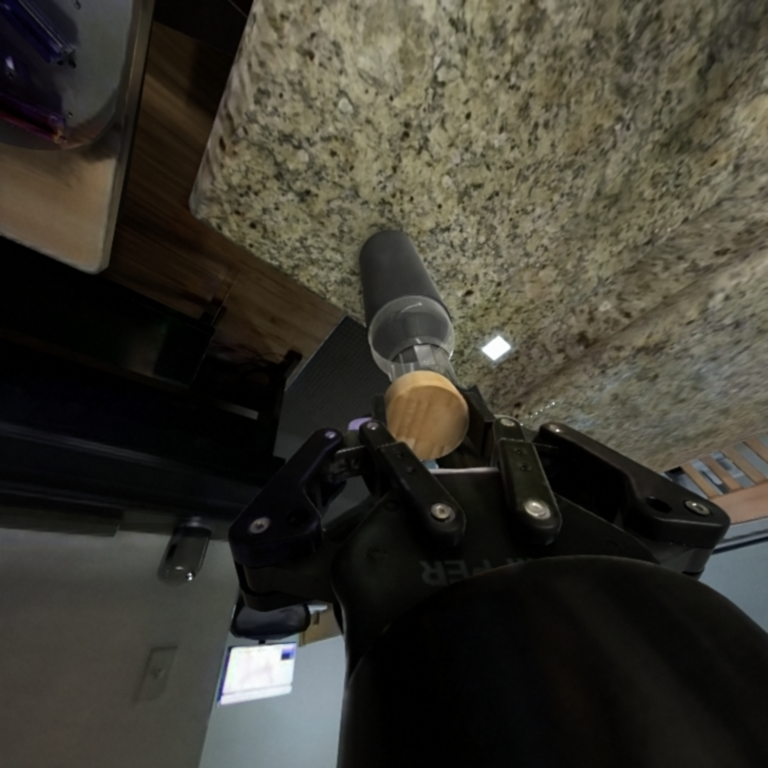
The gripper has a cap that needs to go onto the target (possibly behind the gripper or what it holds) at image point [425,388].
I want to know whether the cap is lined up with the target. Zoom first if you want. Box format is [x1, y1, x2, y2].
[350, 290, 510, 450]
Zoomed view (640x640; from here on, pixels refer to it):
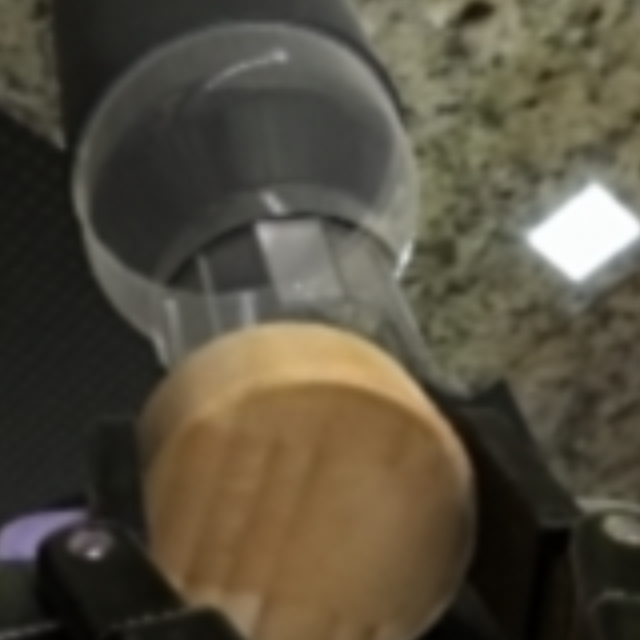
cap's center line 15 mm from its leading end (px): (297, 511)
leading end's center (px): (280, 469)
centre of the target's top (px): (303, 392)
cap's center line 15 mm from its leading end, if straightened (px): (300, 544)
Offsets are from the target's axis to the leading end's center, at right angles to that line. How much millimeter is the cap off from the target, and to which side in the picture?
6.8 mm to the left
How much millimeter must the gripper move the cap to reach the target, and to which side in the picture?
6.8 mm to the right
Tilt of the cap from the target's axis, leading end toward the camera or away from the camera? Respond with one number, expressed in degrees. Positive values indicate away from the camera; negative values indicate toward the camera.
+25
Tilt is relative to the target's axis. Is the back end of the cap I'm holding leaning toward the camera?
Yes.
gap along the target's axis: 15.3 mm
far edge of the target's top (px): (323, 469)
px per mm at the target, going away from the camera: 4.0
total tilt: 25°
